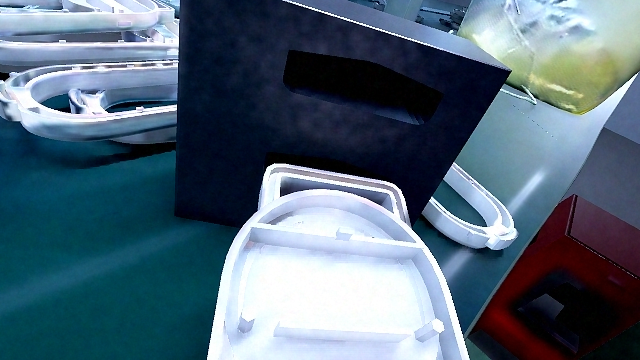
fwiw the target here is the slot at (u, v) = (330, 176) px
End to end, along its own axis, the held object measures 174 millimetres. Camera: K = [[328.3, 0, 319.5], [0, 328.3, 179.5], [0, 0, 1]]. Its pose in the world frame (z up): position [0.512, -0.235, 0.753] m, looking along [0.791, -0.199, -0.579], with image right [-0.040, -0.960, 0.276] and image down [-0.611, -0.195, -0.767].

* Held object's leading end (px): [331, 182]
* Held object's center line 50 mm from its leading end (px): [342, 334]
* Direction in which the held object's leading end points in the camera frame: [-0.03, -0.76, 0.65]
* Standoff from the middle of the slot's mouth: 27 mm
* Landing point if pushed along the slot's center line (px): [328, 142]
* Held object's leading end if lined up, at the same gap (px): [334, 218]

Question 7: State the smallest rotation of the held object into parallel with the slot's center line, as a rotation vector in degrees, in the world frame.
[0, 12, -4]

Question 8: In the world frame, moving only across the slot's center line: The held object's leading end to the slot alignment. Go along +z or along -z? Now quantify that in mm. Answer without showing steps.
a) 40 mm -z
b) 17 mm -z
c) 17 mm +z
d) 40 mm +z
b

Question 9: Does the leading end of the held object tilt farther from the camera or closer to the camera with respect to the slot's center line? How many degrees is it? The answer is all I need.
Closer, 12°

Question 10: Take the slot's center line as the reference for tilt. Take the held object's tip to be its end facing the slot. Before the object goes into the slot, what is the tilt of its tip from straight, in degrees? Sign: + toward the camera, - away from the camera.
+12°

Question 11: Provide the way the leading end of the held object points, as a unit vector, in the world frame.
[0.98, 0.05, 0.20]

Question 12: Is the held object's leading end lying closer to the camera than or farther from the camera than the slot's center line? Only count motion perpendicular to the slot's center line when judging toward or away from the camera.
Closer

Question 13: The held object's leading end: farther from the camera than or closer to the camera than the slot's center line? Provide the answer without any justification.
Closer
